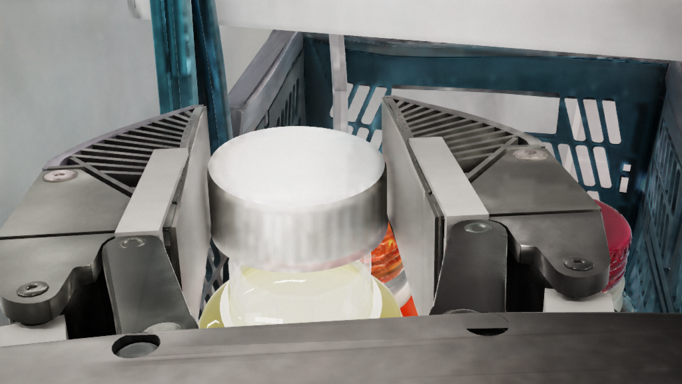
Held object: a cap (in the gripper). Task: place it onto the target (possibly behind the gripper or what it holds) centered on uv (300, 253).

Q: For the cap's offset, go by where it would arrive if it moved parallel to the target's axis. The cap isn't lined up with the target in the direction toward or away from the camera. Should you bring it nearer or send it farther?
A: Farther
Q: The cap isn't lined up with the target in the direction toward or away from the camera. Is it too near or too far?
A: Too near
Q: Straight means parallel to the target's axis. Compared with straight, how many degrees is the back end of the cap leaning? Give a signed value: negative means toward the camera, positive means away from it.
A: +6°
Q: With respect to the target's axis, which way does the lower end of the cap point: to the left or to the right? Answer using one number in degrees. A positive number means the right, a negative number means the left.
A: 0
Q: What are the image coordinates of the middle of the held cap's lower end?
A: [299, 224]
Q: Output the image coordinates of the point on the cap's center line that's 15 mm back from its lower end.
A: [297, 164]
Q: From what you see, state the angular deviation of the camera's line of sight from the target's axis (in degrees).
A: 52°
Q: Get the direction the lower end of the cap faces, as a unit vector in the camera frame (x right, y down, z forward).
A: [0.00, 0.89, 0.46]
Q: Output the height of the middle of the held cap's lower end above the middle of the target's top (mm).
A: 11 mm
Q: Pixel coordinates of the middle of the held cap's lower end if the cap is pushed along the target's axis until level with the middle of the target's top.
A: [300, 263]
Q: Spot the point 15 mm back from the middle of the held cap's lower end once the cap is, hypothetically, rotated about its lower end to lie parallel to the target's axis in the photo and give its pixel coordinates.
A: [298, 167]
